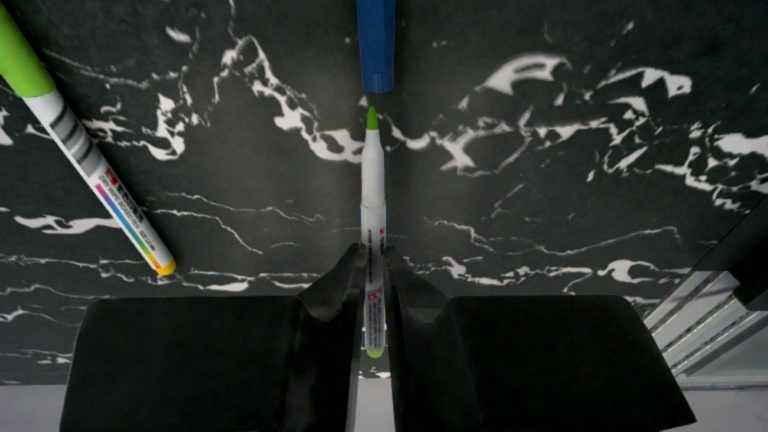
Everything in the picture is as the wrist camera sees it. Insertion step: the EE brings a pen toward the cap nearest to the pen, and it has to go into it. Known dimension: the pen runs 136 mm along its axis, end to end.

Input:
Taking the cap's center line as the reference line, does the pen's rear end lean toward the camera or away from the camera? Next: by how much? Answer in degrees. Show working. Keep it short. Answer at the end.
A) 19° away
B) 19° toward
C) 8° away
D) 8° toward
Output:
Leading end at (372, 105)
50 mm back along its center line: (373, 228)
If it were straight, that would be at (376, 218)
The difference has a component of 11.1 px toward the camera
At about 1.66 px/mm, that's 11.1 / 1.66 = 6.7 mm
Its rear end leans asin(6.7 / 50) = 8° that way, so its leading end points away from the camera
=> D
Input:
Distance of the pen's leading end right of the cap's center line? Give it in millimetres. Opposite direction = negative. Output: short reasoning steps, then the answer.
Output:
Leading end at (372, 105), cap at (377, 86)
Gap along the axis ≈ 0.8 mm
Pushed straight in, it lands at (372, 103)
Its miss has a component of 6.1 px left
Scale that way ≈ 2.97 px/mm
Offset = 6.1 / 2.97 = 2.1 mm
=> -2.1
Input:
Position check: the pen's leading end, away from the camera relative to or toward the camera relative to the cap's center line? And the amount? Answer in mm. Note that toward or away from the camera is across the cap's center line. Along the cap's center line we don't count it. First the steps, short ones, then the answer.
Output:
Leading end at (372, 105), cap at (377, 86)
Gap along the axis ≈ 0.8 mm
Pushed straight in, it lands at (372, 103)
Its miss has a component of 16.6 px toward the camera
Scale that way ≈ 1.22 px/mm
Offset = 16.6 / 1.22 = 13.6 mm
=> 13.6 mm toward
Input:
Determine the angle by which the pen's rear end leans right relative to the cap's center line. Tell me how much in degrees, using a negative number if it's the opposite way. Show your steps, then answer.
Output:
Leading end at (372, 105)
50 mm back along its center line: (373, 228)
If it were straight, that would be at (376, 218)
The difference has a component of 2.5 px left
At about 2.39 px/mm, that's 2.5 / 2.39 = 1.0 mm
Its rear end leans asin(1.0 / 50) = 1° that way, so its leading end points right
=> -1
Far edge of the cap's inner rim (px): (377, 81)
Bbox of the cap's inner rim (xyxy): [364, 81, 390, 92]
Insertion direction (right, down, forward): [-0.01, -0.73, -0.68]
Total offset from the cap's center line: 13.7 mm
